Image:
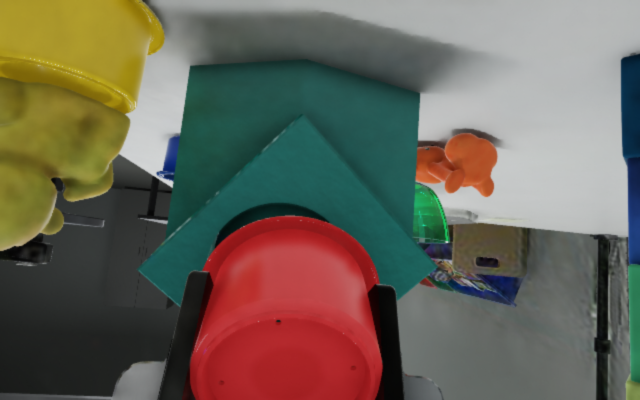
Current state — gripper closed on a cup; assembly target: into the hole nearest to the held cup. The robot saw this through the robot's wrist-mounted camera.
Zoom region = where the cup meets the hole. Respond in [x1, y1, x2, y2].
[100, 40, 460, 400]
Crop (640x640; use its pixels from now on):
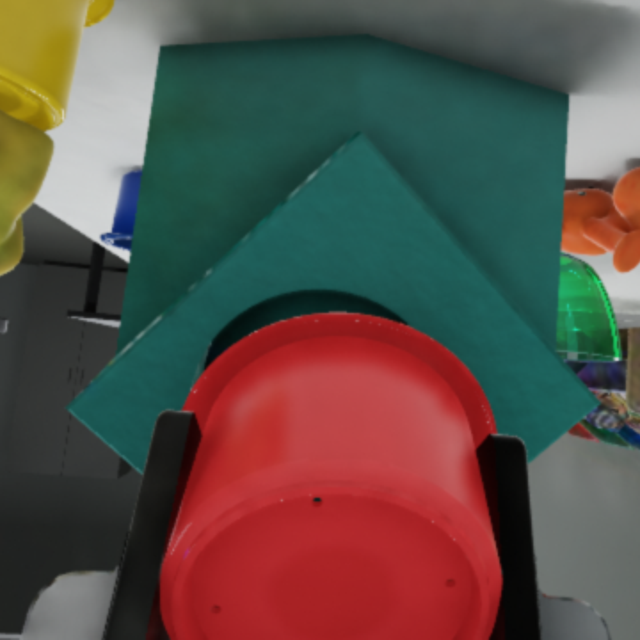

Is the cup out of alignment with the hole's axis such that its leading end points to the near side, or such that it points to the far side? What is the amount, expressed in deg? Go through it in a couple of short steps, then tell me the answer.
If it were straight, the cup would be seen about 27° from end-on
It's seen about 36° from end-on
Its rear end leans 36 - 27 = 9° to the far side, so its leading end points to the near side
=> near side, 9°

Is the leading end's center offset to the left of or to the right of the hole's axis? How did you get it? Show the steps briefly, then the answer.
Leading end at [338, 452], hole at [318, 412]
Gap along the axis ≈ 44.6 mm
Pushed straight in, it lands at [338, 379]
Its miss has a component of 18.7 px right
Scale that way ≈ 3.46 px/mm
Offset = 18.7 / 3.46 = 5.4 mm
=> right

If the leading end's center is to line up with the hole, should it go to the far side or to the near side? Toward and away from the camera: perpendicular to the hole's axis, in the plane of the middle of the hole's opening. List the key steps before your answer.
Leading end at [338, 452], hole at [318, 412]
Gap along the axis ≈ 44.6 mm
Pushed straight in, it lands at [338, 379]
Its miss has a component of 33.9 px to the near side
Scale that way ≈ 3.22 px/mm
Offset = 33.9 / 3.22 = 10.5 mm
=> far side

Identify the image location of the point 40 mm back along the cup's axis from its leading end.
[333, 596]

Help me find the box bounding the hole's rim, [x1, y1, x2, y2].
[189, 289, 444, 525]

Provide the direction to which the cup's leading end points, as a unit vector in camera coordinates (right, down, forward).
[-0.05, -0.37, 0.93]

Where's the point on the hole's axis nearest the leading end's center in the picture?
[313, 494]

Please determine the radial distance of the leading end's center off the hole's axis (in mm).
11.8 mm
